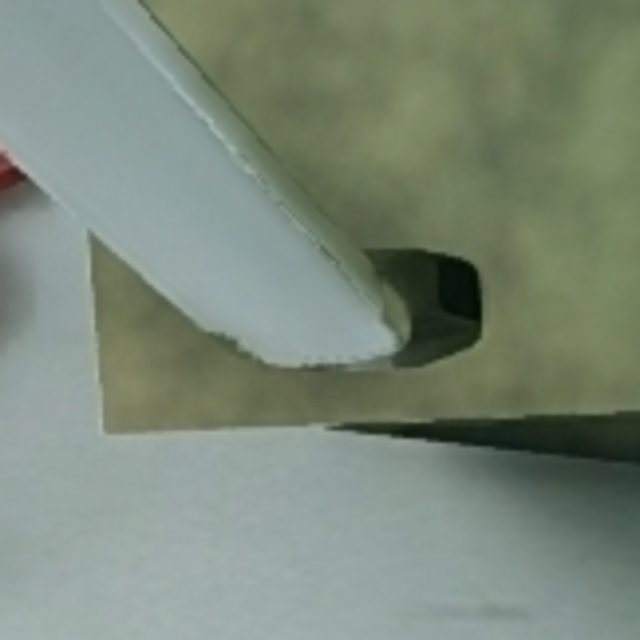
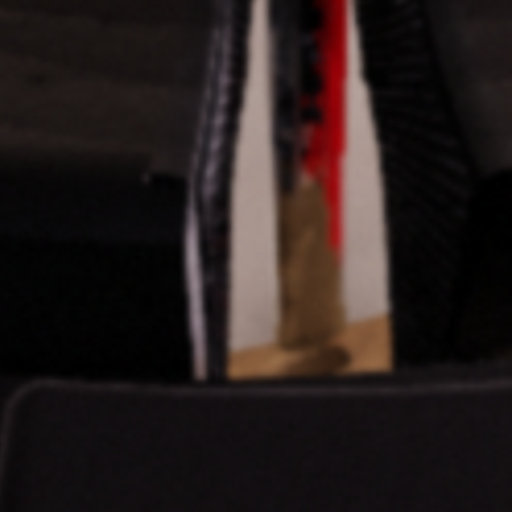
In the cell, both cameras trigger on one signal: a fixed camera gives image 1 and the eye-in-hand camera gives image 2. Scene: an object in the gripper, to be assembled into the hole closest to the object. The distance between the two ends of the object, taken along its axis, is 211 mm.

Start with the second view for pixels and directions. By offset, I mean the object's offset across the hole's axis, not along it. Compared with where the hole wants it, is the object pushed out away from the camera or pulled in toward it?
Pushed out

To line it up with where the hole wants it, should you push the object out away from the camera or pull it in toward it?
Pull in
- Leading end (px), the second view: (310, 340)
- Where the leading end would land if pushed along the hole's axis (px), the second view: (311, 357)
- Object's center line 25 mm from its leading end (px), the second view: (310, 261)

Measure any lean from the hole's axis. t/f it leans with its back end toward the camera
true

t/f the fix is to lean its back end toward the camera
false
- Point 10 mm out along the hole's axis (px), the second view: (305, 320)
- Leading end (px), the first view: (325, 338)
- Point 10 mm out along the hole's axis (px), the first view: (309, 323)
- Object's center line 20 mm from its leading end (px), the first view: (232, 249)
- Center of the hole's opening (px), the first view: (364, 310)

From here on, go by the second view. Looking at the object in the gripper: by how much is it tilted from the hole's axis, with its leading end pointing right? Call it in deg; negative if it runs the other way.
-0.4
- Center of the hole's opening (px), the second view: (306, 364)
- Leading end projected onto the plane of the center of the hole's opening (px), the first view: (346, 333)

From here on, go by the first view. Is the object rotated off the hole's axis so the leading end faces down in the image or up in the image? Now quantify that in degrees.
16.7° down

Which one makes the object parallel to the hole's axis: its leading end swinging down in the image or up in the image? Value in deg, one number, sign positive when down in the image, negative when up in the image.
-16.7

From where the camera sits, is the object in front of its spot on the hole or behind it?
behind
